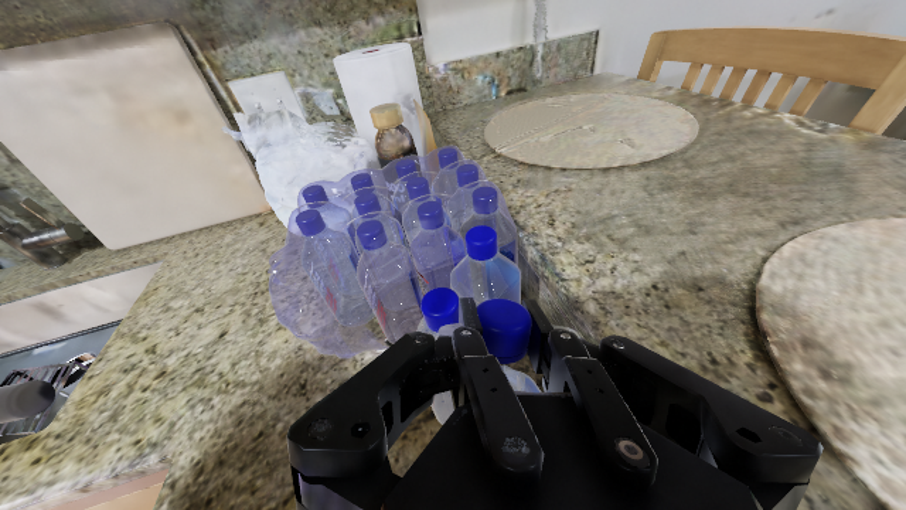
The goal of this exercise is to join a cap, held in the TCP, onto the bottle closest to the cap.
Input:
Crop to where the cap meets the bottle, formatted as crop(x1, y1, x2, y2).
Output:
crop(430, 290, 590, 450)
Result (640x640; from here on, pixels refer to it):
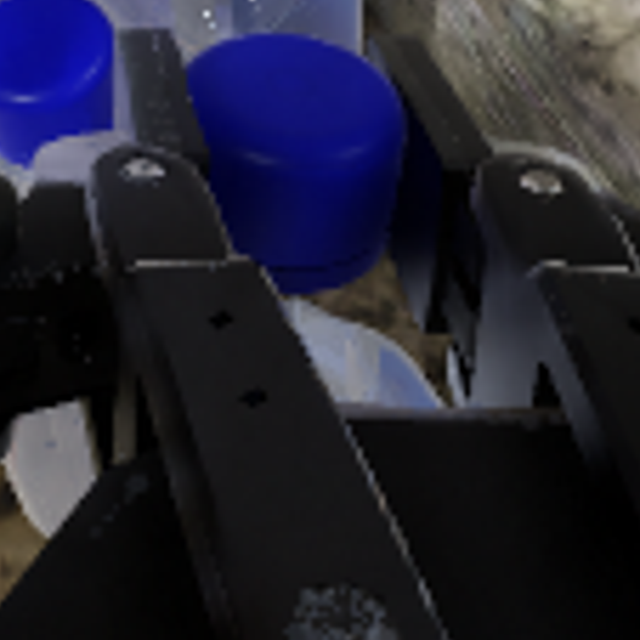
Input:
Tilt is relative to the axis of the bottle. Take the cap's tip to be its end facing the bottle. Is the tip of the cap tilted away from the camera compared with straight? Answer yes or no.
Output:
no
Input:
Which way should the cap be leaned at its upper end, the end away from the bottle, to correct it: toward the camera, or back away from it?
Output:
Toward the camera
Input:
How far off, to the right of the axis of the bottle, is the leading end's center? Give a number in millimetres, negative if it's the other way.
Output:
-0.5
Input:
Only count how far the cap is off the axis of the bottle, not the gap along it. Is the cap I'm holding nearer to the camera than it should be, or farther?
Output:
It's farther than it should be.
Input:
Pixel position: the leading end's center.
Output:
[275, 213]
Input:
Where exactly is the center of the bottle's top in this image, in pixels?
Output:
[289, 375]
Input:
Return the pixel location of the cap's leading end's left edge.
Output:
[164, 203]
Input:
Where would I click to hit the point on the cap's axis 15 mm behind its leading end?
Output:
[286, 120]
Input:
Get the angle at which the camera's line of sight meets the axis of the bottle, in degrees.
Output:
25
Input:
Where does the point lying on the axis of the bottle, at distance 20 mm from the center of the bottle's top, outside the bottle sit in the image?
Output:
[285, 305]
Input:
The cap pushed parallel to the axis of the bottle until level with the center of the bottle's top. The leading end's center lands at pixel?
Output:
[282, 317]
